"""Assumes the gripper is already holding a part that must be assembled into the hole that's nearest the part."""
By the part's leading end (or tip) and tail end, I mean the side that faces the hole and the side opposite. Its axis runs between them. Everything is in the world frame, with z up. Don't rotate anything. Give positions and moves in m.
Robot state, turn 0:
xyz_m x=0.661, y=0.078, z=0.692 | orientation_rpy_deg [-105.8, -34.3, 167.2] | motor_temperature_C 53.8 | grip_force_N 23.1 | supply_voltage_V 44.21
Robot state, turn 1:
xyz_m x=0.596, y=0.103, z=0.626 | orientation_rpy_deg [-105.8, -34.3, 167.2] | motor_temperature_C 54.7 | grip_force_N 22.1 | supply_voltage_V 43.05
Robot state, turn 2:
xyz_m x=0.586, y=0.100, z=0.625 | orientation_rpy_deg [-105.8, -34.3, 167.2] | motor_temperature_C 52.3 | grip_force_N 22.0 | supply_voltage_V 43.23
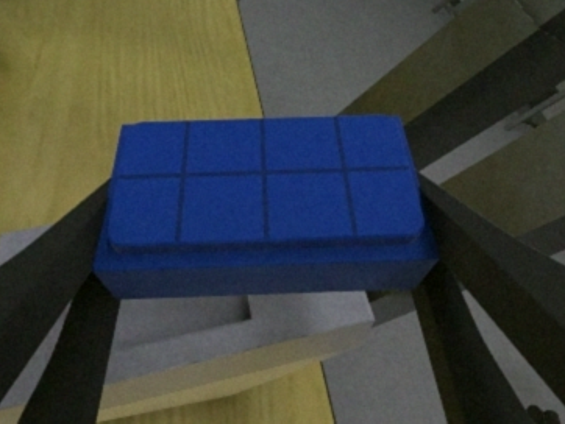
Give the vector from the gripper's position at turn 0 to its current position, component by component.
x=-0.075, y=0.022, z=-0.067
